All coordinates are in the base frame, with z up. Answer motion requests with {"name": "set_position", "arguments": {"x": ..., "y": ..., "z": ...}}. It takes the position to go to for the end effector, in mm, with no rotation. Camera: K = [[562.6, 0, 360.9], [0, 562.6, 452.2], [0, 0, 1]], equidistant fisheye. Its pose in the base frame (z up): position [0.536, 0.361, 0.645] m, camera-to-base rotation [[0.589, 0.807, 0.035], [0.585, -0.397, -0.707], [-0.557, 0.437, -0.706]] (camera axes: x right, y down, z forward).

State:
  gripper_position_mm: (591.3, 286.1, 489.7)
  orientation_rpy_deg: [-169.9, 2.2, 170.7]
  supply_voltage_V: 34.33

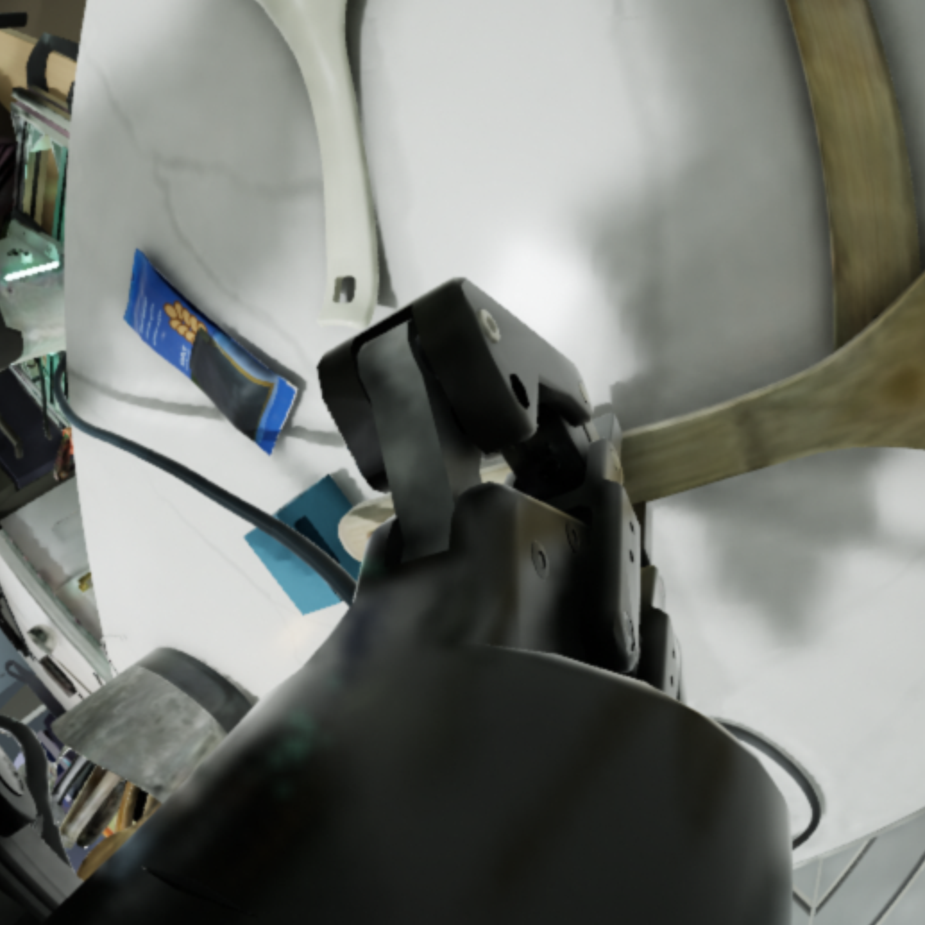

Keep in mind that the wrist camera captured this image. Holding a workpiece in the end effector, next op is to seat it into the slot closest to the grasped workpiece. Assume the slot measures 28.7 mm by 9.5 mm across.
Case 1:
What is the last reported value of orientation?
[-169.9, 2.2, 170.7]
